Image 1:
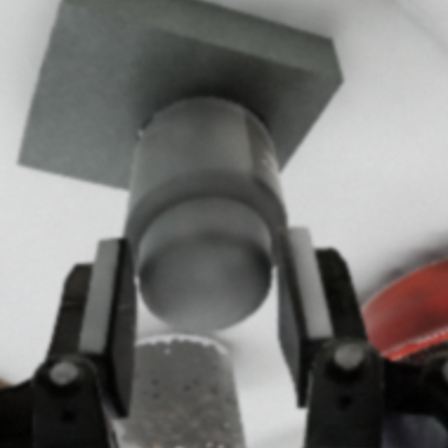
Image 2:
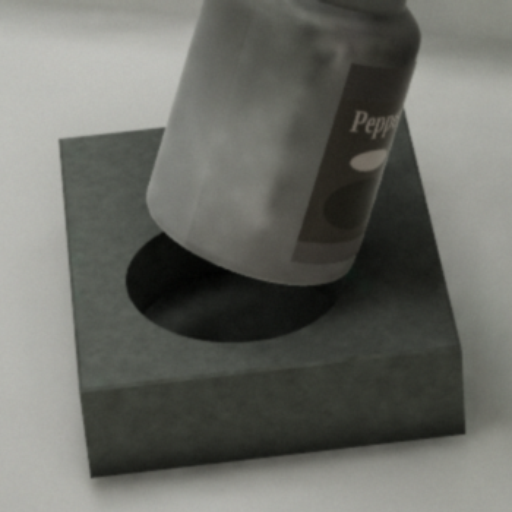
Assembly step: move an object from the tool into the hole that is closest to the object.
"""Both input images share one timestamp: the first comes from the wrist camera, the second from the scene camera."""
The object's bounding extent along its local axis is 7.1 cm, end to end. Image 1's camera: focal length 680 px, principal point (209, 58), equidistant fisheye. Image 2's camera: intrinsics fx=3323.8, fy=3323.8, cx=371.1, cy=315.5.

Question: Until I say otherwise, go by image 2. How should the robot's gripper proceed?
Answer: Tilt the object's rear end 21.6° to the left and 11.5° toward the viewer, pivoting on its leading end. Shift the object 0.0028 m to the left and 0.0017 m toward the viewer. Then slide it straight in.
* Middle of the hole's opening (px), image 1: (204, 144)
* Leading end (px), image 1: (203, 156)
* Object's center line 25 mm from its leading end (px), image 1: (204, 191)
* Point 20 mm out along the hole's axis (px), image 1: (206, 191)
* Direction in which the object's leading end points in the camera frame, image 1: [-0.01, -0.27, 0.96]
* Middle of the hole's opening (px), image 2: (236, 276)
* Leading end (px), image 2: (246, 237)
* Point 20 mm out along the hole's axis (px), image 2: (228, 192)
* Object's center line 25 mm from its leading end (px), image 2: (284, 123)
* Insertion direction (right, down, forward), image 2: [0.05, 0.80, 0.59]
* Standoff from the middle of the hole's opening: 0.0079 m
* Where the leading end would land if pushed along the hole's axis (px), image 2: (250, 269)
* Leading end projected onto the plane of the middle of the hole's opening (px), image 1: (203, 138)
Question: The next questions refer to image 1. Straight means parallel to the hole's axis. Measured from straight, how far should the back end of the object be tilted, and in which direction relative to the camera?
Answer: 24.3°, away from the camera
